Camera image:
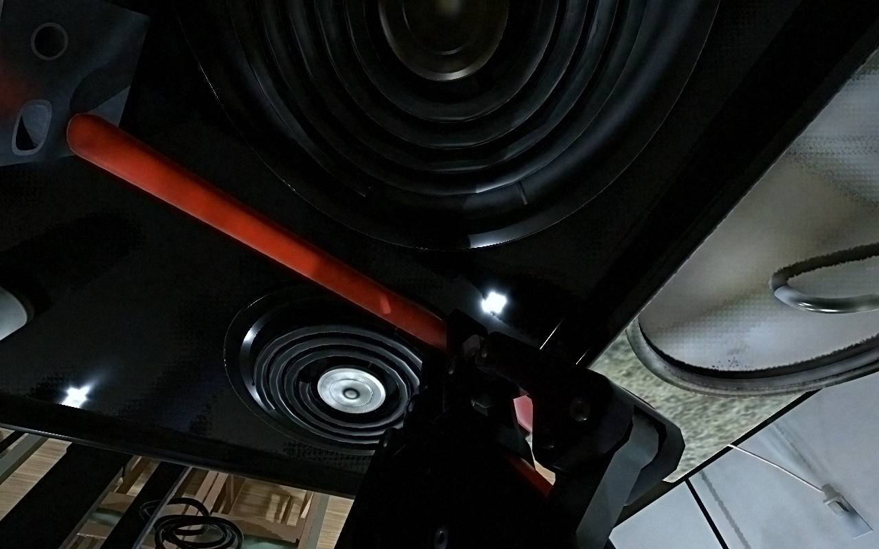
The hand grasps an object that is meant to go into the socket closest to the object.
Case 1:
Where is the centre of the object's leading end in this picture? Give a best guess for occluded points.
(72, 126)

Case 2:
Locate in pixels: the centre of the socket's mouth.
(32, 128)

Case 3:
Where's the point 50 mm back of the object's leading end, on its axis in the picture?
(209, 204)

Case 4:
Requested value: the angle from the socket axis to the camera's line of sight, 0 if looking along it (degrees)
56.9°

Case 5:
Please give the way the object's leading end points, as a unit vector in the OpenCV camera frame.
[-0.82, -0.51, -0.28]

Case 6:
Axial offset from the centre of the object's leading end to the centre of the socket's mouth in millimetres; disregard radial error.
6.7 mm

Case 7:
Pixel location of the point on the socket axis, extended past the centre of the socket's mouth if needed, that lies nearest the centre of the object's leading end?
(54, 139)

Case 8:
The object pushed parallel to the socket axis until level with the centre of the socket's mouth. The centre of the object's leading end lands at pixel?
(51, 115)

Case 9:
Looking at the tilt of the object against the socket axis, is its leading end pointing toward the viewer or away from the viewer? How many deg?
away, 1.1°

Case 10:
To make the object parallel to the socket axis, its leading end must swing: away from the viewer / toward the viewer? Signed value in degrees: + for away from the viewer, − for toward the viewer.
-1.1

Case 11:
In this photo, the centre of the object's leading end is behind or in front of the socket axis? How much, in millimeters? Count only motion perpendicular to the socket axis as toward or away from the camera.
behind, 2.9 mm

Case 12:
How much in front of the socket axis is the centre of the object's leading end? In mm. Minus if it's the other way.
-2.9

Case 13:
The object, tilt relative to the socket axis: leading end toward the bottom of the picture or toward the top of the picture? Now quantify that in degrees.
up, 0.7°
